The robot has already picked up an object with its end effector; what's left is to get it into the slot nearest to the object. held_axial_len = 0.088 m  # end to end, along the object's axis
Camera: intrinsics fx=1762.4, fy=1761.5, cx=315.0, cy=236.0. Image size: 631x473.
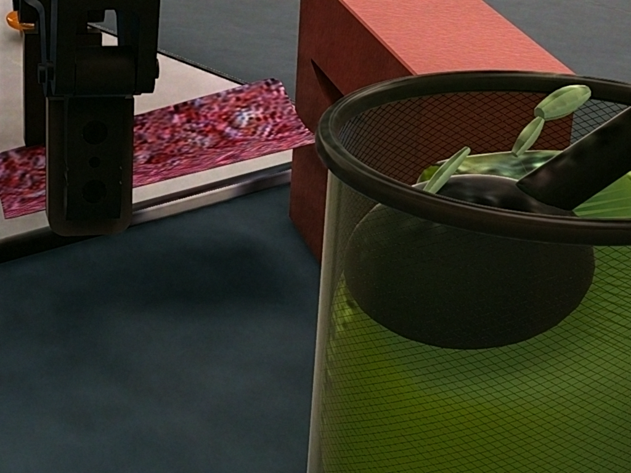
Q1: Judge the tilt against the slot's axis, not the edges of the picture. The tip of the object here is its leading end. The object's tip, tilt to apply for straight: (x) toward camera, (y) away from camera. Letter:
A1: y
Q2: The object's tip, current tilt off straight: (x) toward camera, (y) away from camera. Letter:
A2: x
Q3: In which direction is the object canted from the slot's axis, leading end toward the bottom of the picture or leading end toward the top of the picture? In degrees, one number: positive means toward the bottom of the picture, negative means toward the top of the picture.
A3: -12
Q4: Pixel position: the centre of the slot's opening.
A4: (336, 102)
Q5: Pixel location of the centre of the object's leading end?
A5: (302, 116)
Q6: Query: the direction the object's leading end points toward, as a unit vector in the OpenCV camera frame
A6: [0.95, -0.26, 0.16]
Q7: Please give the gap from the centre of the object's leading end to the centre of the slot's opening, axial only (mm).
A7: 10 mm
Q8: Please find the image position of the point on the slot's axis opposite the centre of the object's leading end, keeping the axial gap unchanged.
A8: (303, 103)
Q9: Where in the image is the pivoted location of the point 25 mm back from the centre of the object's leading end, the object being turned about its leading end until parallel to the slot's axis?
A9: (216, 119)
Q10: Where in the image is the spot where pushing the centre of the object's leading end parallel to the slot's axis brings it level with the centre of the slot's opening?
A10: (336, 115)
